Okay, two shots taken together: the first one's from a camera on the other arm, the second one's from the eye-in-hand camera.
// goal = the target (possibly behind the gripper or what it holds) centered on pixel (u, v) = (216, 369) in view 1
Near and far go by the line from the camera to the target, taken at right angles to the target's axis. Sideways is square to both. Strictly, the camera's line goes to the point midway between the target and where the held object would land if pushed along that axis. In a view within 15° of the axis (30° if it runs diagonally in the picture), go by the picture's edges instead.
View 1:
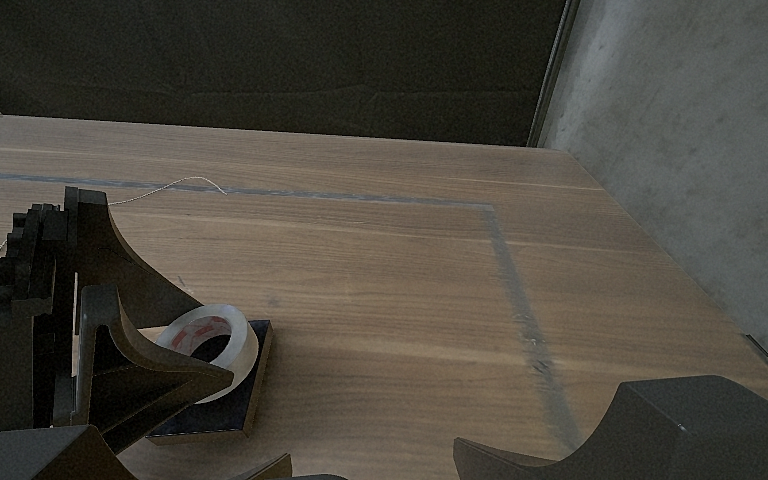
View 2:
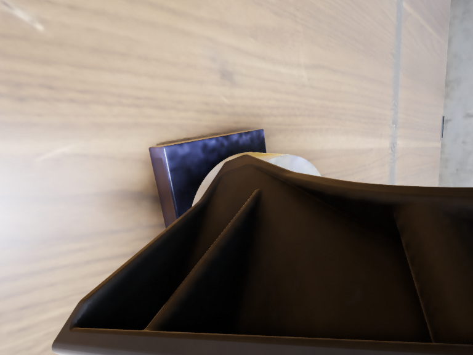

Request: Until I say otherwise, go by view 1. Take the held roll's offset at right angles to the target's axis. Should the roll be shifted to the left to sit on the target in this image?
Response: Yes

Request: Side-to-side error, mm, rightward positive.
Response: 3.2 mm

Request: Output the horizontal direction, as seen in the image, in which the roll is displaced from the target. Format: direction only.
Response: right

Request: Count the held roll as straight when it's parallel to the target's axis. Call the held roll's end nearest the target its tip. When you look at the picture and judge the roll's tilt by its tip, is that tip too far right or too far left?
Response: The tip is too far right.

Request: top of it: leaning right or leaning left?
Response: left

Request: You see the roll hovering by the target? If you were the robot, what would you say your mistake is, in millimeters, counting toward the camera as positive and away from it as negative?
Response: -1.9 mm

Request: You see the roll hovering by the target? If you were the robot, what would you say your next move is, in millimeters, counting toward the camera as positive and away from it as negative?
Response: +1.9 mm

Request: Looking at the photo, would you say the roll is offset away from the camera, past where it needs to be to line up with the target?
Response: Yes
